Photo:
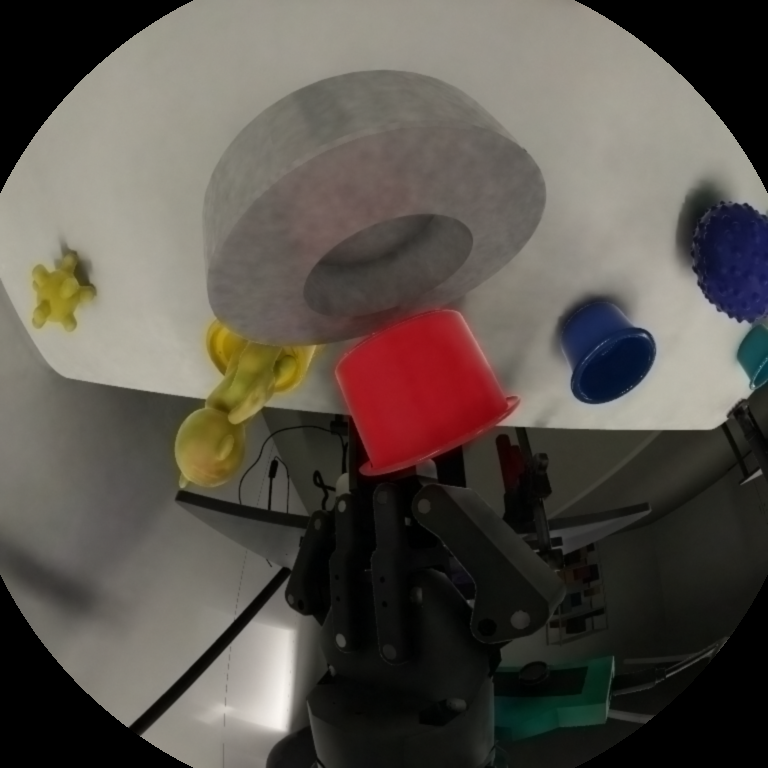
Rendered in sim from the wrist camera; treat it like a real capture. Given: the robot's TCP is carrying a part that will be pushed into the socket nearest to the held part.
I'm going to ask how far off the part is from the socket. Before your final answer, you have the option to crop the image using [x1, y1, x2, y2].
[180, 40, 580, 440]
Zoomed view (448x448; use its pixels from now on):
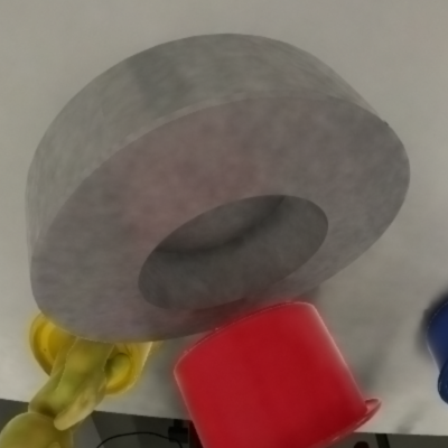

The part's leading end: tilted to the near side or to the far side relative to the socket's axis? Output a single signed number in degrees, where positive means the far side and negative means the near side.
-1

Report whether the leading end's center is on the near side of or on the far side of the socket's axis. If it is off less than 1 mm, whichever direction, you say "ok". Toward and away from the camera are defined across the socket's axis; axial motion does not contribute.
Far side

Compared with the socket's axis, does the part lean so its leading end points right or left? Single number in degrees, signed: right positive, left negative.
-4

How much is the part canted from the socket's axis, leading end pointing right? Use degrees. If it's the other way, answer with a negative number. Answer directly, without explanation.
-4
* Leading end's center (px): (243, 337)
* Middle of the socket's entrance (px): (236, 262)
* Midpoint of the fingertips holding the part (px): (222, 418)
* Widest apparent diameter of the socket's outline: 201 px
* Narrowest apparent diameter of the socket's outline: 93 px
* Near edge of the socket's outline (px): (218, 206)
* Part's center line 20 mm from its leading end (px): (266, 386)
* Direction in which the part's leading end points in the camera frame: [-0.41, -0.90, 0.11]
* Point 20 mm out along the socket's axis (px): (261, 321)
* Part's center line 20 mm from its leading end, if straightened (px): (262, 387)
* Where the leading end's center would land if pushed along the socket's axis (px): (228, 300)
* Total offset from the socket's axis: 28.2 mm
